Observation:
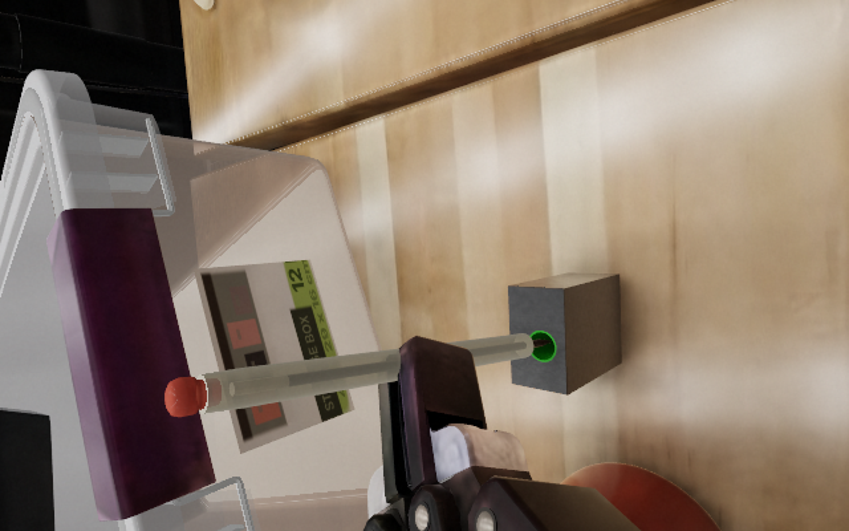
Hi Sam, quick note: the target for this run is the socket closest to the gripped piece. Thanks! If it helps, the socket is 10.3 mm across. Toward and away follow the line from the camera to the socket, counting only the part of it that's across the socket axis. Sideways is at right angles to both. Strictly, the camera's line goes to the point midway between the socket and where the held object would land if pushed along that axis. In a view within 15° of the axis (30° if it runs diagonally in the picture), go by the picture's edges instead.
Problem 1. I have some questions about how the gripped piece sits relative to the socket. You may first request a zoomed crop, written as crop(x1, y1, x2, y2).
crop(470, 260, 610, 400)
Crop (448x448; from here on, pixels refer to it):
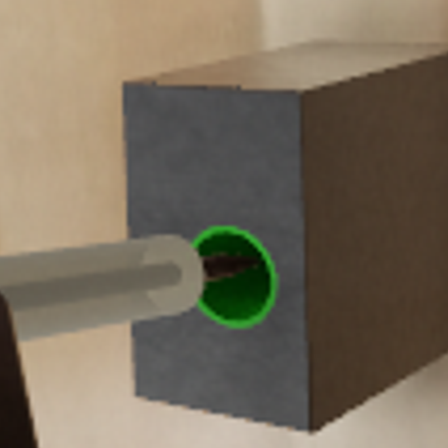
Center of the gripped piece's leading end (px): (257, 260)
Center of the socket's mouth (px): (230, 276)
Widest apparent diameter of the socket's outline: 94 px
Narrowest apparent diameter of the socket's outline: 76 px
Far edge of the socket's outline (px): (195, 291)
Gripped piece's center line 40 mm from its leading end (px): (21, 296)
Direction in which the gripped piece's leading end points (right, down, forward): [0.74, 0.02, 0.68]
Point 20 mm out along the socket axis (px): (134, 316)
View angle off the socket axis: 33 degrees
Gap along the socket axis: 0.6 mm
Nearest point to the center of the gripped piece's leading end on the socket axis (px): (227, 277)
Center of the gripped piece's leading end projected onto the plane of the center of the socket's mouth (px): (260, 259)
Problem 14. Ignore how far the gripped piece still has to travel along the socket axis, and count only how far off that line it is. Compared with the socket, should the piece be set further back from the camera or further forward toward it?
Further back
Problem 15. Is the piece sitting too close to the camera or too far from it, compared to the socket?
Too close
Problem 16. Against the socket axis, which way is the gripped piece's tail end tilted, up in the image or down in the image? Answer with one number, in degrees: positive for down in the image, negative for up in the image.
-8
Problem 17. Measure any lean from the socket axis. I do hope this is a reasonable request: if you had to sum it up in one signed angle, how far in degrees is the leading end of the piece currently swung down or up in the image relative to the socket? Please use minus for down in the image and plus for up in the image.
-8°
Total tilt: 8 degrees
